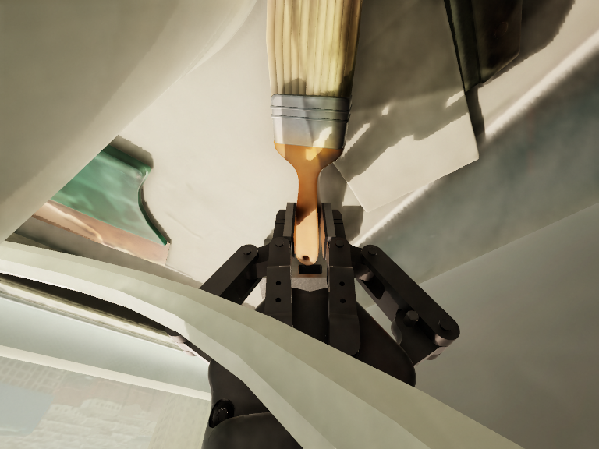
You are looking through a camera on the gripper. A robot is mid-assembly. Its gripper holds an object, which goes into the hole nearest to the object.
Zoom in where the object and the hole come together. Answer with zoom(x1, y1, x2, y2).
zoom(260, 170, 380, 290)
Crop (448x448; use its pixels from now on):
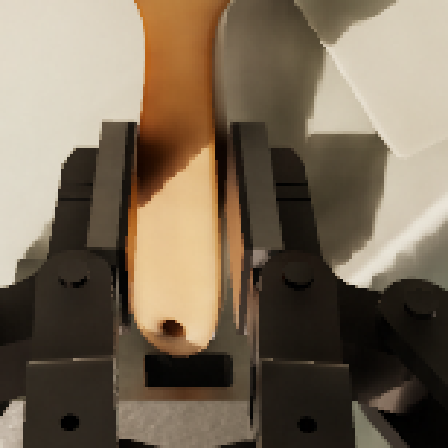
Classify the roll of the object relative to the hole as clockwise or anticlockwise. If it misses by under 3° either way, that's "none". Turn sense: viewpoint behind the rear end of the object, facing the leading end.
clockwise
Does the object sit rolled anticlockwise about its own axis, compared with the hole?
no
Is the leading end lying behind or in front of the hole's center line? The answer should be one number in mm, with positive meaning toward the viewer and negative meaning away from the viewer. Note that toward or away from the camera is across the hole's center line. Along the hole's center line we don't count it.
-7
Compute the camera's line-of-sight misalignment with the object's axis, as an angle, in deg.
37°
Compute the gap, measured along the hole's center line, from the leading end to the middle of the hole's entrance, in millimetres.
1 mm
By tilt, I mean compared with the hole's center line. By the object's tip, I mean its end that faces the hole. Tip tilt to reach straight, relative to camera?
3° toward the camera.
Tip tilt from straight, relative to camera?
3° away from the camera.
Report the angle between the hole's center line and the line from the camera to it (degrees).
38°
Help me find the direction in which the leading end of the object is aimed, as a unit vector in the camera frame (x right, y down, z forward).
[0.02, 0.72, 0.69]
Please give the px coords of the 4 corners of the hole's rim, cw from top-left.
[142, 353], [231, 353], [234, 387], [142, 388]
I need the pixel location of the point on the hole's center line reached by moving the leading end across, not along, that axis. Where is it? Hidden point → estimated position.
[187, 367]
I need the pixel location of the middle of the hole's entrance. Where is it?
[187, 370]
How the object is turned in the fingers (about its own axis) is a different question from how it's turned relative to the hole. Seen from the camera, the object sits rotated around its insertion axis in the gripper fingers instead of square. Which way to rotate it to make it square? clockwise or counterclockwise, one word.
counterclockwise
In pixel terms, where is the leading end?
[178, 343]
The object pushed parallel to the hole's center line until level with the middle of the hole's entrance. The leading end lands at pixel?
[178, 346]
